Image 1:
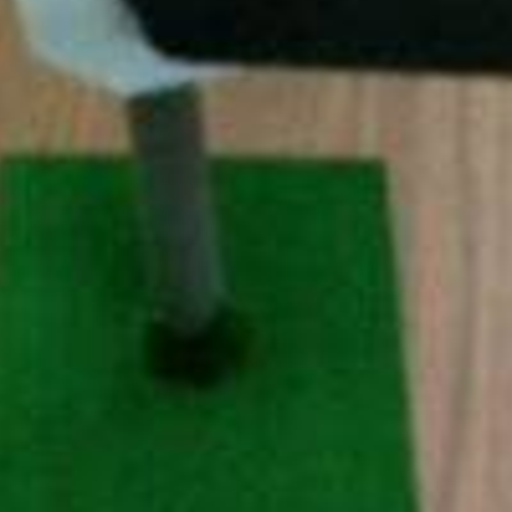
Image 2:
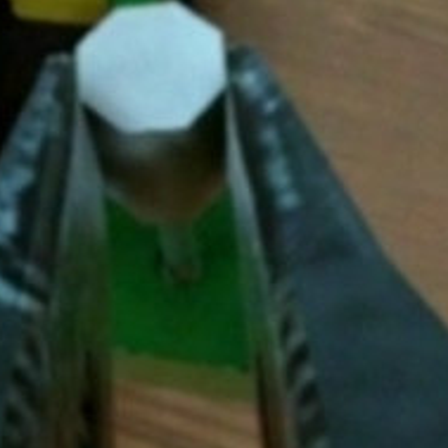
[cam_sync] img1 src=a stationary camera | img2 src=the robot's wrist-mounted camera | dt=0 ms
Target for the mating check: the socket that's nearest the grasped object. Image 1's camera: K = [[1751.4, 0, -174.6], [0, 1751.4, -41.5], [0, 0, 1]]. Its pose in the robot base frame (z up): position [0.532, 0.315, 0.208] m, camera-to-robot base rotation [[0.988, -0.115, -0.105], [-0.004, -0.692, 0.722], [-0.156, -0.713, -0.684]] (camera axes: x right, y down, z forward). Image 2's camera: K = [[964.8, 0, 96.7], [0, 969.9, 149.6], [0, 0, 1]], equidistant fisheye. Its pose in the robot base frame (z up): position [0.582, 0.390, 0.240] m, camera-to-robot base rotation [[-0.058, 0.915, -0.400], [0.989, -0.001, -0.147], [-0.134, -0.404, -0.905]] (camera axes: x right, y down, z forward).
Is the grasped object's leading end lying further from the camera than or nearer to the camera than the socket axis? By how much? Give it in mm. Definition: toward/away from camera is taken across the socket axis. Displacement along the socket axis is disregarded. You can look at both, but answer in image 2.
0.3 mm nearer
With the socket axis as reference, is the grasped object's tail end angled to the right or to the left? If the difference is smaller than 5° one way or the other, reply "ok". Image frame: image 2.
ok
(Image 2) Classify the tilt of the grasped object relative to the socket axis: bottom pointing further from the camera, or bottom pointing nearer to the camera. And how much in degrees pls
3° nearer
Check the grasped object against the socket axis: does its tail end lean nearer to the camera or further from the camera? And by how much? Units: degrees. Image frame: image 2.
3° further
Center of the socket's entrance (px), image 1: (186, 337)
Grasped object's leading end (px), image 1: (189, 325)
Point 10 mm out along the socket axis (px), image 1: (183, 247)
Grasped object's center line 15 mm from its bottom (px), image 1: (173, 186)
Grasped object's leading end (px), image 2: (181, 264)
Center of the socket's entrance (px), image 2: (181, 264)
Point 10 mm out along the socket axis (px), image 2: (177, 242)
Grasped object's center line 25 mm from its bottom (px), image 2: (170, 192)
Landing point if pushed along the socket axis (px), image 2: (181, 266)
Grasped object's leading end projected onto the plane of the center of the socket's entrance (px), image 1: (190, 336)
